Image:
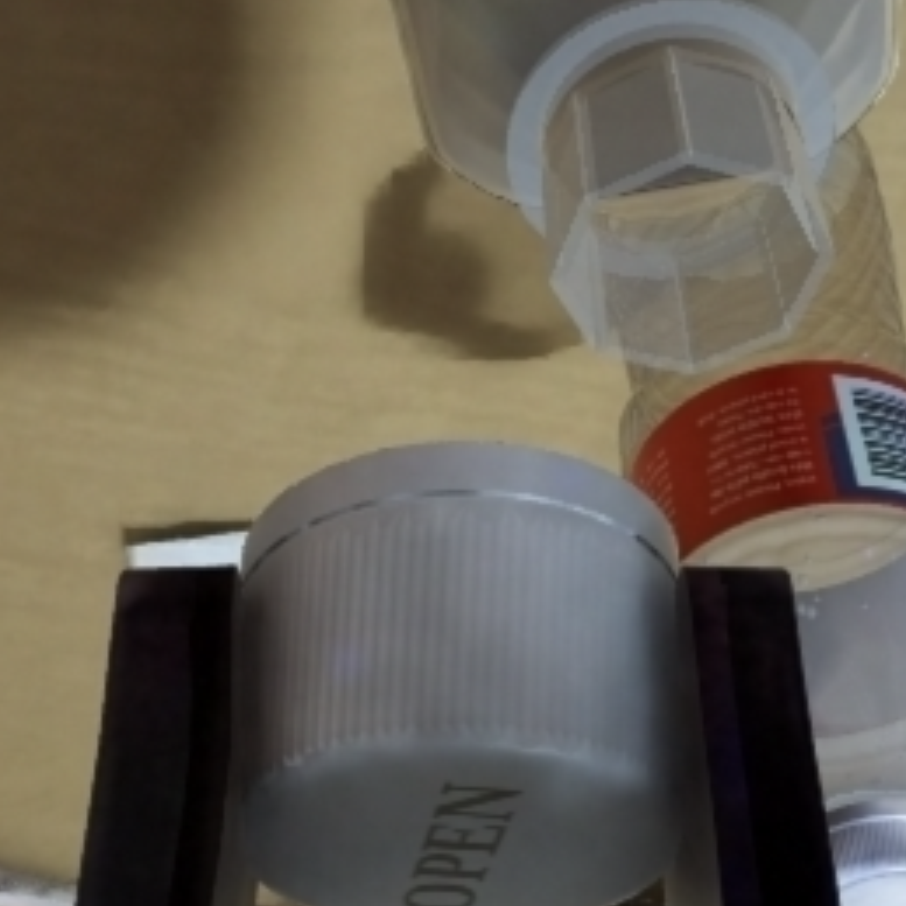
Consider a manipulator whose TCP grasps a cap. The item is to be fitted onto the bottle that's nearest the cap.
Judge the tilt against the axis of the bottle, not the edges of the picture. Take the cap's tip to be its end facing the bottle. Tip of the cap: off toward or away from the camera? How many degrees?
Toward, 9°
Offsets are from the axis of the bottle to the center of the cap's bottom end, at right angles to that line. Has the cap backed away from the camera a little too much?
No
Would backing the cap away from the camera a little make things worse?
No
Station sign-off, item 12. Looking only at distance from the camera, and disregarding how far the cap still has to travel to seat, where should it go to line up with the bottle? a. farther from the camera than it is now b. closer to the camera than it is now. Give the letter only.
a
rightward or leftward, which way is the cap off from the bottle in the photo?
leftward
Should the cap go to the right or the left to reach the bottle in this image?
The right
